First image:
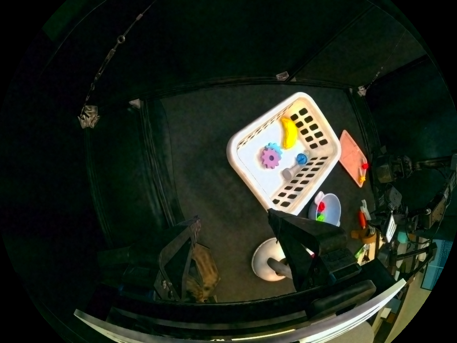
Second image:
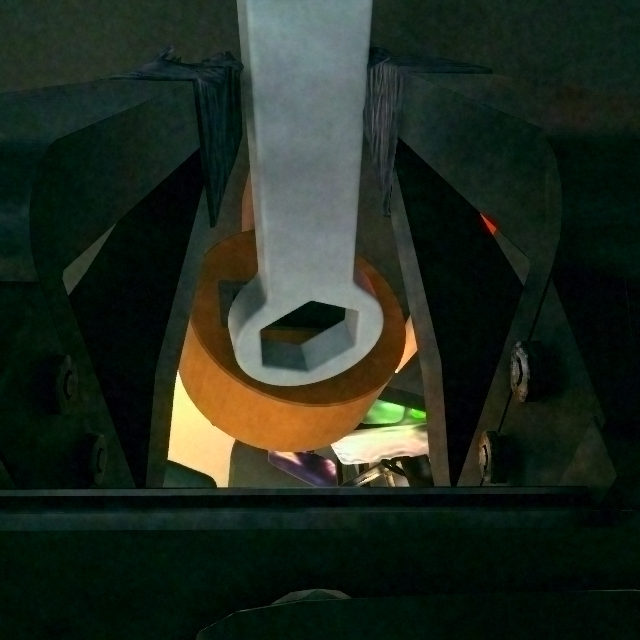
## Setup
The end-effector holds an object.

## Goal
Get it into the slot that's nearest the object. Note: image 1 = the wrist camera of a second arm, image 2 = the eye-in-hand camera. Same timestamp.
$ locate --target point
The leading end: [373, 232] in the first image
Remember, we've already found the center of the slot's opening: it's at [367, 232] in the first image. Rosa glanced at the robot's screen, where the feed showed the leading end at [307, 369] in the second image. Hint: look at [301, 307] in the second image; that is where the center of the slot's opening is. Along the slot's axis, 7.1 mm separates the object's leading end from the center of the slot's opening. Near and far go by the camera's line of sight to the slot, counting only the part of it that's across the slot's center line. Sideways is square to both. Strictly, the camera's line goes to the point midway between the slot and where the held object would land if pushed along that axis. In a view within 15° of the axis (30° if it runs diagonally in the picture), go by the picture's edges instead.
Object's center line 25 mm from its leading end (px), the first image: [372, 228]
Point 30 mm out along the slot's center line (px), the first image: [367, 226]
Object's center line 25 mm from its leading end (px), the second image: [306, 308]
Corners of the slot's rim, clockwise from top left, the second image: [231, 284], [360, 292], [369, 330], [235, 324]
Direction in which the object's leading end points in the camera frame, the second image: [0.00, 0.64, 0.76]
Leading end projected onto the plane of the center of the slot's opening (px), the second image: [300, 383]
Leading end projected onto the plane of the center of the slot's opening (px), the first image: [373, 233]
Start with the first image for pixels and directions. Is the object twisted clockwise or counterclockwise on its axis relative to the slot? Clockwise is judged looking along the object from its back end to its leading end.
Counterclockwise
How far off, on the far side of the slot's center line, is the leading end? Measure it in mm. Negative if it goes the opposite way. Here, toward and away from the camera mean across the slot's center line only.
-14.2
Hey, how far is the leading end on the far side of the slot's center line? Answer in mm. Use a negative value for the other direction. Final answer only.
-14.2
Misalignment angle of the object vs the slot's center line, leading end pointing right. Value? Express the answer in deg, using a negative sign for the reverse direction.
+10
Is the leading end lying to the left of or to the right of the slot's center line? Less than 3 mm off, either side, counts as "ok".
Right
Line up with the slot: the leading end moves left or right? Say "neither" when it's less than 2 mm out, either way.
Left
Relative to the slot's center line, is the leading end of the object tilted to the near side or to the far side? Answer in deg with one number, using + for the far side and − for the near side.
+13
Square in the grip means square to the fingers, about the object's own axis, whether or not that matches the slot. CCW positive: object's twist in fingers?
+15°
